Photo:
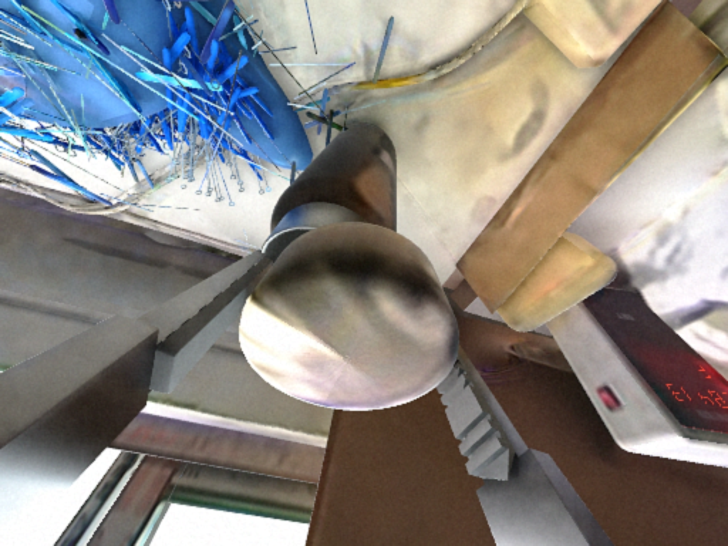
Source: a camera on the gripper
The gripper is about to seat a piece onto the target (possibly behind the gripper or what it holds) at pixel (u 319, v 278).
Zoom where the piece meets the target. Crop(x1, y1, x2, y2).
crop(140, 50, 530, 440)
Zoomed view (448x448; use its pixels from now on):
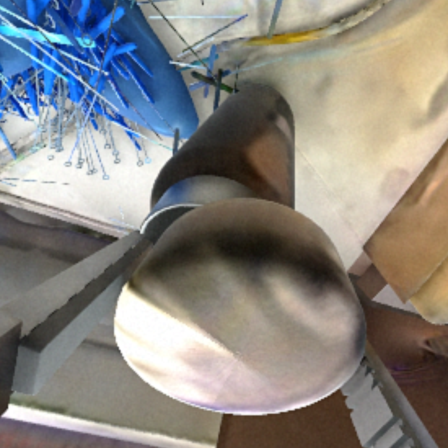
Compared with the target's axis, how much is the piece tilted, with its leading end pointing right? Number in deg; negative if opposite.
-1
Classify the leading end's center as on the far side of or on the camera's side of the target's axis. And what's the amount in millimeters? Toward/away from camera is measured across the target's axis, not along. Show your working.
Leading end at [246, 289], target at [206, 262]
Gap along the axis ≈ 16.5 mm
Pushed straight on, it lands at [252, 258]
Its miss has a component of 16.5 px towards the camera
Scale that way ≈ 1.69 px/mm
Offset = 16.5 / 1.69 = 9.8 mm
Answer: camera's side, 9.8 mm
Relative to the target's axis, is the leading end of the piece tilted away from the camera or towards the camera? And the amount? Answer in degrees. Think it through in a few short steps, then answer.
Leading end at [246, 289]
20 mm back along its center line: [241, 334]
If it were straight, that would be at [237, 340]
The difference has a component of 6.3 px towards the camera
At about 1.76 px/mm, that's 6.3 / 1.76 = 3.6 mm
Its rear end leans asin(3.6 / 20) = 10° that way, so its leading end points away from the camera
Answer: away, 10 degrees
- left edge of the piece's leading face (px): [150, 265]
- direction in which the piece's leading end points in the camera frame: [0.04, -0.54, 0.84]
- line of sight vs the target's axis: 47 degrees
